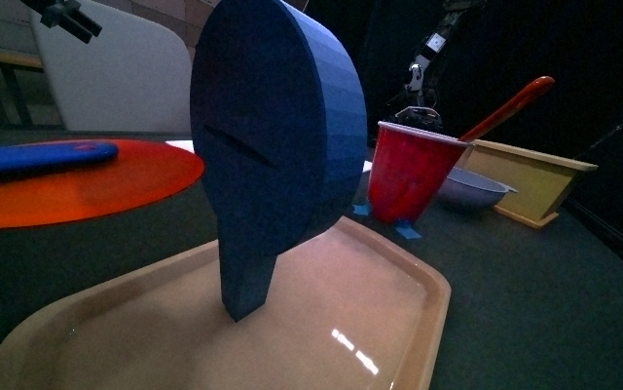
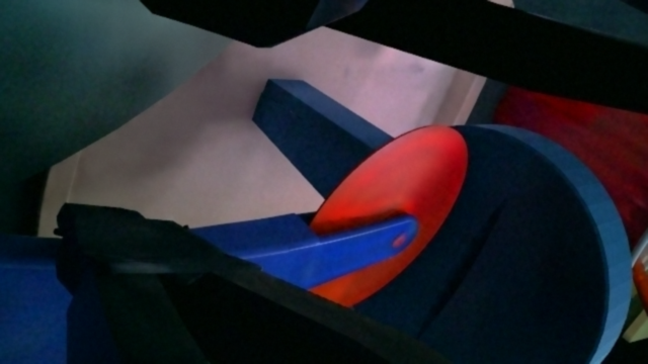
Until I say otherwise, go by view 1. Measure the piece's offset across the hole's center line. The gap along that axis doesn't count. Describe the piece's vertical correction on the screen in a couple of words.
Move it up
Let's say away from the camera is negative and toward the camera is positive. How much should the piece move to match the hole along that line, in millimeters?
+17 mm
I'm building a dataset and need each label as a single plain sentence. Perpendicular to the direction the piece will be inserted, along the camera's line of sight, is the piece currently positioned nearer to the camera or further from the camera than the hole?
It is positioned further from the camera.
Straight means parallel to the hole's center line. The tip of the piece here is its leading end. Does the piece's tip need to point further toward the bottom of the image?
Yes
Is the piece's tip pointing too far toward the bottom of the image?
No
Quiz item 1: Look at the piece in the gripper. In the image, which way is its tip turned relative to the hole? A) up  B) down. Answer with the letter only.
A
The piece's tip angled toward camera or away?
toward
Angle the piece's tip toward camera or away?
away
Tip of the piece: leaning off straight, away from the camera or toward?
Toward
